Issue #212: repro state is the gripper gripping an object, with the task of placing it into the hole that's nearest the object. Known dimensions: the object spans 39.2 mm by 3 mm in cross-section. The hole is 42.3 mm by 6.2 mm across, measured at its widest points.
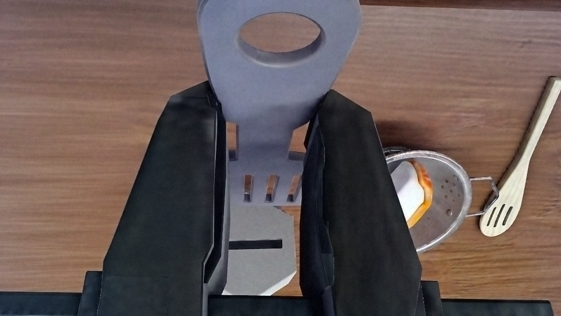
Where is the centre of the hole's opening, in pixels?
(246,244)
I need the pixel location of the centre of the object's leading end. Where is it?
(257,202)
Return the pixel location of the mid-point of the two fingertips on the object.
(266,115)
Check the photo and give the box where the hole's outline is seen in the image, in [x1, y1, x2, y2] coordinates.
[210, 238, 282, 250]
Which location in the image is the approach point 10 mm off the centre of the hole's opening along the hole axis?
(247,239)
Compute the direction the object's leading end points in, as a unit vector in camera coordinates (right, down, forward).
[-0.08, 0.39, 0.92]
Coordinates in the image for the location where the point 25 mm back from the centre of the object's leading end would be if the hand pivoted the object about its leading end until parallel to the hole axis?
(261,174)
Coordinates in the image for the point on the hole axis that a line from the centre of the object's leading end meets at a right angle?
(255,163)
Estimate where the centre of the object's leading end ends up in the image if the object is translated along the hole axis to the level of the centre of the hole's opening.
(247,268)
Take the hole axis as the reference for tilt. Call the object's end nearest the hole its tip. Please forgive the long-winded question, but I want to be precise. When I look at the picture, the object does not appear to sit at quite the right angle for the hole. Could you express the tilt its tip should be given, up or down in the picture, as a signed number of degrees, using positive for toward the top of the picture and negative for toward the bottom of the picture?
-2°
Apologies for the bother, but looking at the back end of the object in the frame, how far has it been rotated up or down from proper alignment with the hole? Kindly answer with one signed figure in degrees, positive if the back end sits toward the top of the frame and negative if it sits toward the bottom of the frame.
-2°
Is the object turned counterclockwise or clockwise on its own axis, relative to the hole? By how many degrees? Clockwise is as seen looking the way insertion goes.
2° clockwise
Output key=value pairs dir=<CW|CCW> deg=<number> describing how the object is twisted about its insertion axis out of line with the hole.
dir=CW deg=2
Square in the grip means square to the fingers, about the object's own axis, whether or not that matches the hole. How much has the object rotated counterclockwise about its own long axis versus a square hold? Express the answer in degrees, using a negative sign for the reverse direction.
1
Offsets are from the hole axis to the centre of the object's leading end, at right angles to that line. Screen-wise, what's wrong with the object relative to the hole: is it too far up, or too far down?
It's too far down on the screen.
